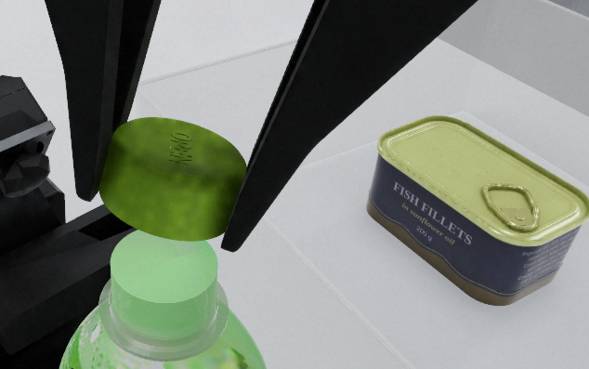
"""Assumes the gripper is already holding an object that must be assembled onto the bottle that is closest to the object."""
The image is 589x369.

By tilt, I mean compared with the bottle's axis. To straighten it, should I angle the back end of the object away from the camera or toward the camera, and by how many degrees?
Toward the camera, 10 degrees
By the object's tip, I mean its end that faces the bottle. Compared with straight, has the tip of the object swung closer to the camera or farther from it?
closer
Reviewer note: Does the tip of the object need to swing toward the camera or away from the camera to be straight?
The tip needs to swing 10° away from the camera.
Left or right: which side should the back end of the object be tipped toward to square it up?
Left
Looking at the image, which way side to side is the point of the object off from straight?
Left
